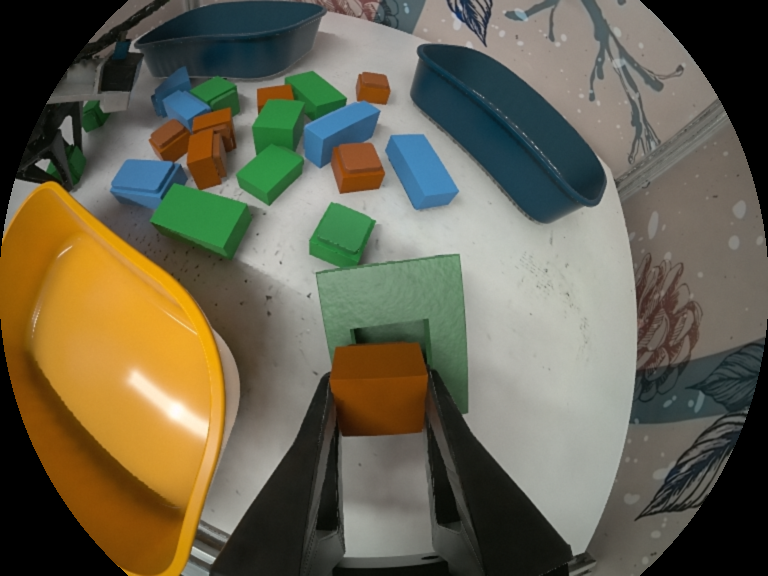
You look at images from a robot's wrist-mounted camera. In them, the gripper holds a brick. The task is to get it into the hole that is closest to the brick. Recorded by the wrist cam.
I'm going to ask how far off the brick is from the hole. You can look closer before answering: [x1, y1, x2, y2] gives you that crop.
[270, 280, 450, 460]
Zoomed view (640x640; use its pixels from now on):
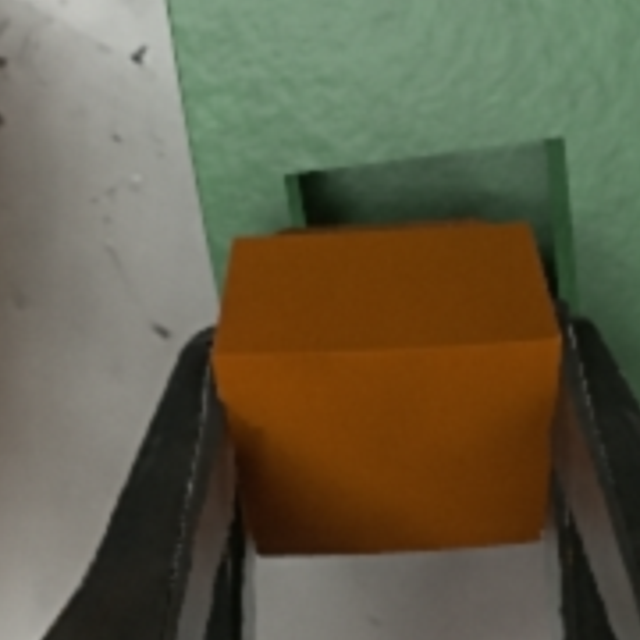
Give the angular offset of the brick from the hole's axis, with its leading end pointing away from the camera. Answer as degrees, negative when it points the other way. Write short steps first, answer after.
Leading end at (385, 312)
20 mm back along its center line: (391, 434)
If it were straight, that would be at (390, 391)
The difference has a component of 47.7 px further from the camera
At about 8.4 px/mm, that's 47.7 / 8.4 = 5.7 mm
Its tail end leans asin(5.7 / 20) = 17° that way, so its leading end points nearer to the camera
=> -17
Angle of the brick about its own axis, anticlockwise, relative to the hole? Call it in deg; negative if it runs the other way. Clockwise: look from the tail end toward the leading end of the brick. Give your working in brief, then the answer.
Across its leading end, its midline runs from (274, 316) to (496, 305)
Matched to the hole, that would run from (275, 323) to (496, 298)
So it's rolled about 5° clockwise
=> -5
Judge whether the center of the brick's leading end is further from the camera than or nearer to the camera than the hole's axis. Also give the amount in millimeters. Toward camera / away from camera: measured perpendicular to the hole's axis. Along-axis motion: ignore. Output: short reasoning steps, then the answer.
Leading end at (385, 312), hole at (441, 286)
Gap along the axis ≈ 4.4 mm
Pushed straight in, it lands at (384, 298)
Its miss has a component of 3.9 px further from the camera
Scale that way ≈ 7.4 px/mm
Offset = 3.9 / 7.4 = 0.5 mm
=> Further, 0.5 mm
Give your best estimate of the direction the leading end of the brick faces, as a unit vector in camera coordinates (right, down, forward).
[-0.05, -0.39, 0.92]
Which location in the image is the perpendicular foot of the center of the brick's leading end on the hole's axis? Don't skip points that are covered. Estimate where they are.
(444, 300)
